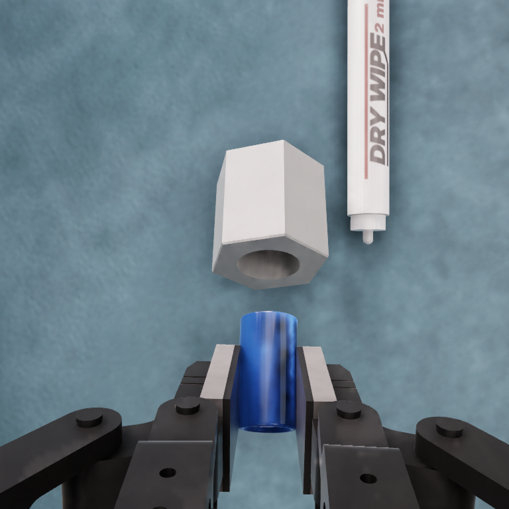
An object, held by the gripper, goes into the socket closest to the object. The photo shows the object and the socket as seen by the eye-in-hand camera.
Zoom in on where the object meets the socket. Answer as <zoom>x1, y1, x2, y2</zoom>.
<zoom>130, 190, 420, 480</zoom>
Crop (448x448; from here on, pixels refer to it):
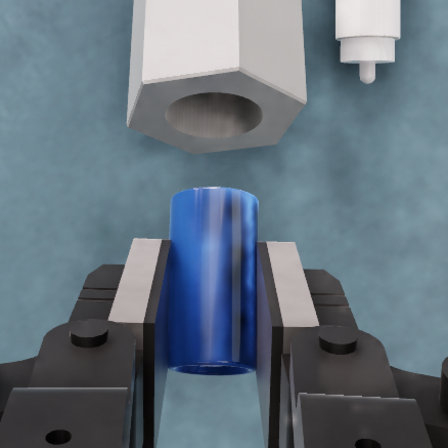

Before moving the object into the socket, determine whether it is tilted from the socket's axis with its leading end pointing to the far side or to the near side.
near side

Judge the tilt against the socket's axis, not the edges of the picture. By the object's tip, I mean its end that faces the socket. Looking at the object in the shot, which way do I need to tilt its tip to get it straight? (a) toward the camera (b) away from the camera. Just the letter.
b

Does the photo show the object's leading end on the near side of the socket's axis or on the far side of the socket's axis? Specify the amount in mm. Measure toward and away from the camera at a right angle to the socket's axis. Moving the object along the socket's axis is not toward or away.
0.5 mm to the far side

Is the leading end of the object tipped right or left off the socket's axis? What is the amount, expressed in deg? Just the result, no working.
1° right

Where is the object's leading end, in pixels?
(214, 200)

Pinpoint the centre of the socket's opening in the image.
(214, 116)

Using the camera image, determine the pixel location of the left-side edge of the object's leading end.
(170, 199)

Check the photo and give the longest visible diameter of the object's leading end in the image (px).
88

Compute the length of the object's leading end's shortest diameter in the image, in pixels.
27

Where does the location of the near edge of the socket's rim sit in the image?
(214, 92)

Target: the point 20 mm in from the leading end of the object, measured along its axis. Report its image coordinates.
(212, 309)

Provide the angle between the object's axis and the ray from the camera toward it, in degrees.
72

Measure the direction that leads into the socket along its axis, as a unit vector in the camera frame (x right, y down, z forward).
[0.01, -0.88, 0.48]

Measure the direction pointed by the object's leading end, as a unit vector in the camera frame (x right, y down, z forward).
[0.02, -0.91, 0.41]

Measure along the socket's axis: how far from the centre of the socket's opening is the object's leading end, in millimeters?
17.2 mm

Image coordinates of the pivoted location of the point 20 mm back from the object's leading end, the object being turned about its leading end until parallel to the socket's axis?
(214, 307)

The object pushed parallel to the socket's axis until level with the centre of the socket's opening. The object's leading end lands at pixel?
(214, 117)
